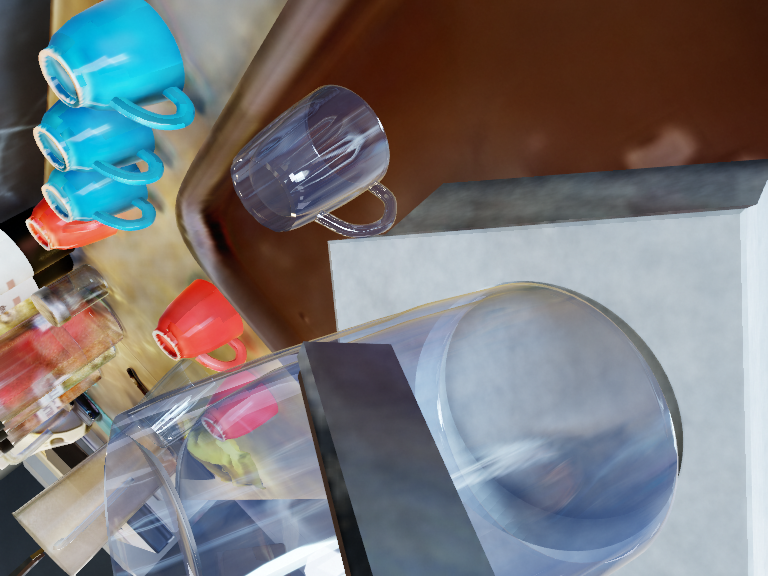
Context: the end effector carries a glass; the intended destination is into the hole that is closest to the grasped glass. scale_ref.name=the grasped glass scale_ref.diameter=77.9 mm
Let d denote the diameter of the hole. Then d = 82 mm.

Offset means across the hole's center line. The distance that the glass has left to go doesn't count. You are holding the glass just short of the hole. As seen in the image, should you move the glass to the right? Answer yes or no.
No
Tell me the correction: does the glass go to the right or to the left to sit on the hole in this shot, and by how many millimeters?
To the left, 6 millimeters
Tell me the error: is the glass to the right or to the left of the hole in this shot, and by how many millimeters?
To the right, 6 millimeters
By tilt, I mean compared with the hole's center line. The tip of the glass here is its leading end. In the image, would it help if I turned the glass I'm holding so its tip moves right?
No
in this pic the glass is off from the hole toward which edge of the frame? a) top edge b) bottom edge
a
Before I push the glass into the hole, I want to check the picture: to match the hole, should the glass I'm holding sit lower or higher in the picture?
lower
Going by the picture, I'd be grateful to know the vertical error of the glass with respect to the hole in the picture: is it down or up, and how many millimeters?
Up, 4 mm
